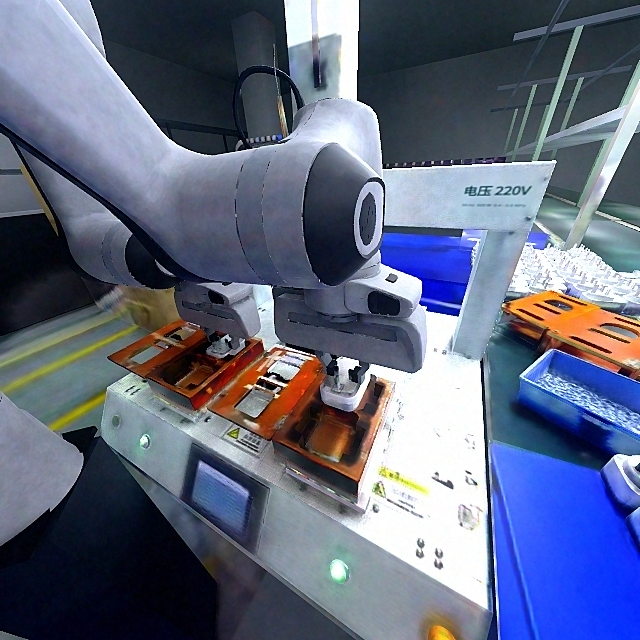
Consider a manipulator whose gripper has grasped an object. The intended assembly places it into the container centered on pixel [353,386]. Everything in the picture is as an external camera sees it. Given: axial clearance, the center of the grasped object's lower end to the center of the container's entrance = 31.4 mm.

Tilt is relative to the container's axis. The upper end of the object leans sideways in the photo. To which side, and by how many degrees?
Left, 4°

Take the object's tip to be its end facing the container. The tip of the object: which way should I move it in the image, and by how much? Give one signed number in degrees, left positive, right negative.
4°

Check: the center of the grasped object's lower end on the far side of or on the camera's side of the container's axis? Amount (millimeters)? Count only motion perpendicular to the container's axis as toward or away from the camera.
Can't tell exactly from this view: somewhere between 44 mm to the camera's side and 34 mm to the camera's side. A closer look or another angle would help.

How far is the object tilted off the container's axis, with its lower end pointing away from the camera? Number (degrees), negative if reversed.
+2
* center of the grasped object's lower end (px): [346, 389]
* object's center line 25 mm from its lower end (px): [345, 377]
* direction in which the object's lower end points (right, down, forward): [0.11, 0.84, 0.53]
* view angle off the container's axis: 44 degrees
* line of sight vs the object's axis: 42 degrees
